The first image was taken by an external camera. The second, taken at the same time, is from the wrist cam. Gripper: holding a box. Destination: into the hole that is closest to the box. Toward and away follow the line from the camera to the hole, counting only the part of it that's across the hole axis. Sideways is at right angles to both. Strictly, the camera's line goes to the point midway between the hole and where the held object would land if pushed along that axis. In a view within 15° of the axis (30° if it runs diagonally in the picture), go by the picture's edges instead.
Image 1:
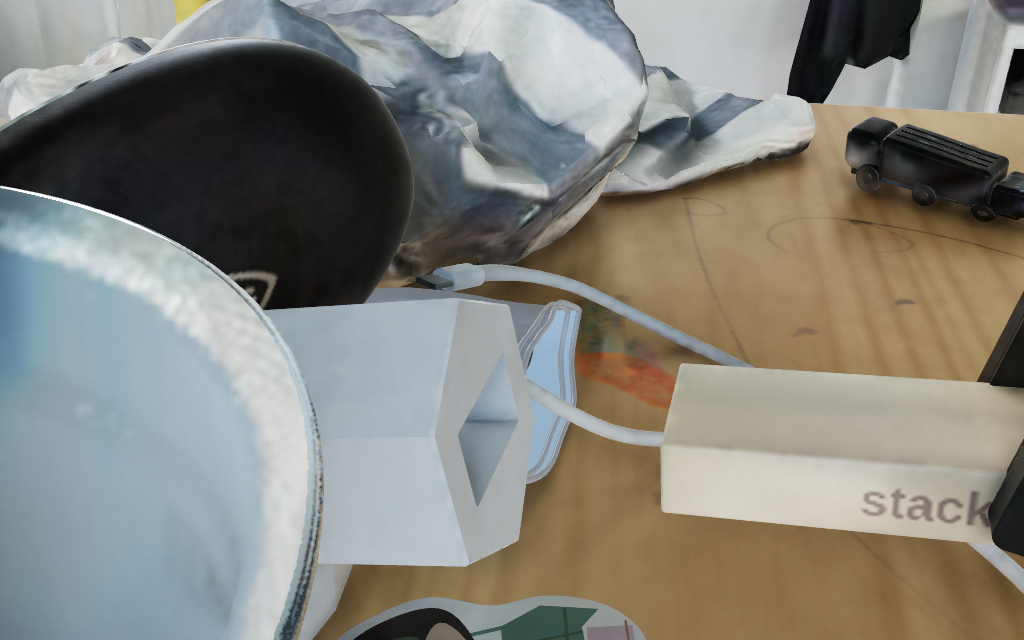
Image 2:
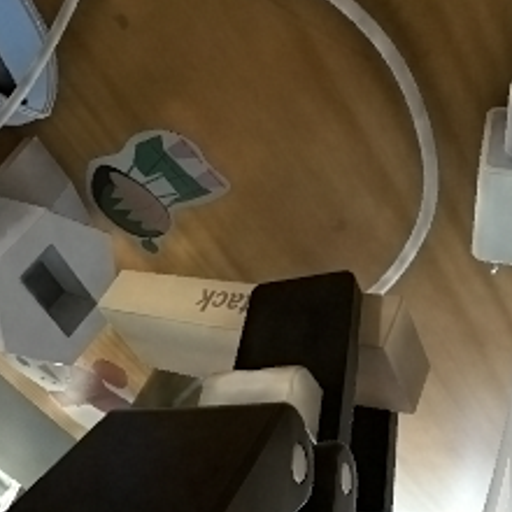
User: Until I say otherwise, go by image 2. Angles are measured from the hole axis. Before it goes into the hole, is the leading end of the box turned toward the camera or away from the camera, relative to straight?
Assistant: toward

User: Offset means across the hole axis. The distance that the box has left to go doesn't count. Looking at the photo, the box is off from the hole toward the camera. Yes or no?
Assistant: No

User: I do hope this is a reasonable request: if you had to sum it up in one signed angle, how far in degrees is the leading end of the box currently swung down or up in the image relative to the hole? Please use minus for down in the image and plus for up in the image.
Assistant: -7.2°

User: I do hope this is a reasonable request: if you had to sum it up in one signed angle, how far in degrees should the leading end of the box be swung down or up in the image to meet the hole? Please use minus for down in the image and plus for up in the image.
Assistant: +7.2°
